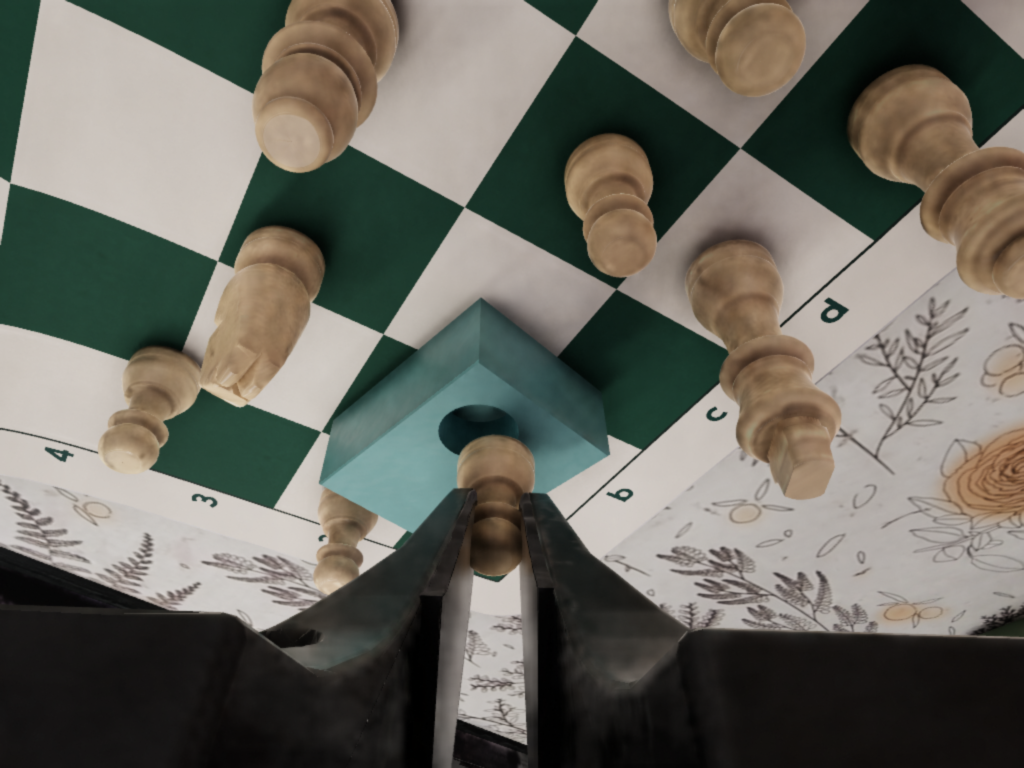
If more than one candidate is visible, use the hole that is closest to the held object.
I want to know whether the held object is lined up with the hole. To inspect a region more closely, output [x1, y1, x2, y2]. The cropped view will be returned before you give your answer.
[330, 320, 650, 640]
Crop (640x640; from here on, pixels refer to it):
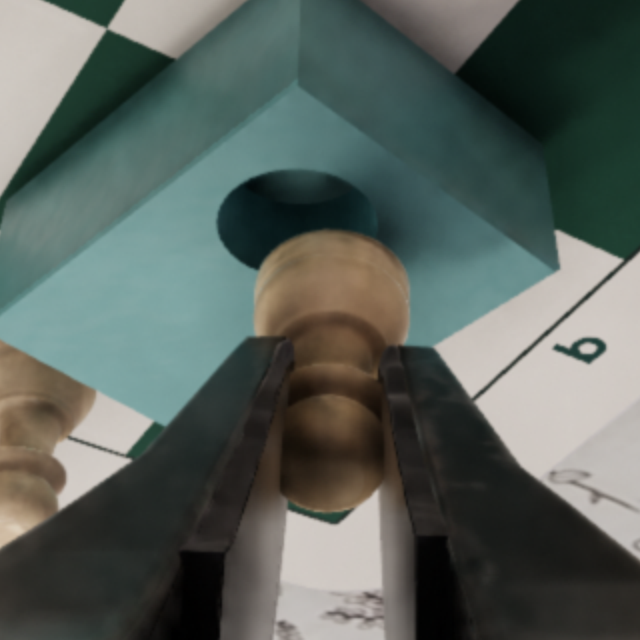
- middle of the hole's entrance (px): (297, 225)
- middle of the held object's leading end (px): (332, 288)
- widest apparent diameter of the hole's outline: 161 px
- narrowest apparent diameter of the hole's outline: 109 px
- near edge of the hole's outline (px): (297, 169)
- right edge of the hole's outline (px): (377, 227)
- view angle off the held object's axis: 39.6°
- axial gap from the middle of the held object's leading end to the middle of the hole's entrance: 5.3 mm
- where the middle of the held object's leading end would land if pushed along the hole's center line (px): (332, 251)

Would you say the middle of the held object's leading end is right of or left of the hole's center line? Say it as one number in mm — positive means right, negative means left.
3.9

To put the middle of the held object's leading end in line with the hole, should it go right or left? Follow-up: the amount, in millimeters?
left, 3.9 mm

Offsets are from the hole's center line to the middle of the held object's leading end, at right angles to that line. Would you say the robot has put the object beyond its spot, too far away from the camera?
Yes

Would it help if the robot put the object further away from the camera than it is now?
No

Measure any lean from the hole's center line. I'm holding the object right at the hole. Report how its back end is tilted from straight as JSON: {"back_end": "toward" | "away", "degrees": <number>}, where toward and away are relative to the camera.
{"back_end": "toward", "degrees": 10.1}

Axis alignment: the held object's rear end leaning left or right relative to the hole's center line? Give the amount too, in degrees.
left, 1.0°

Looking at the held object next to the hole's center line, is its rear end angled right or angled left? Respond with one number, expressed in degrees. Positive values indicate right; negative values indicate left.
-1.0
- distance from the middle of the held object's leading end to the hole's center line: 5.6 mm
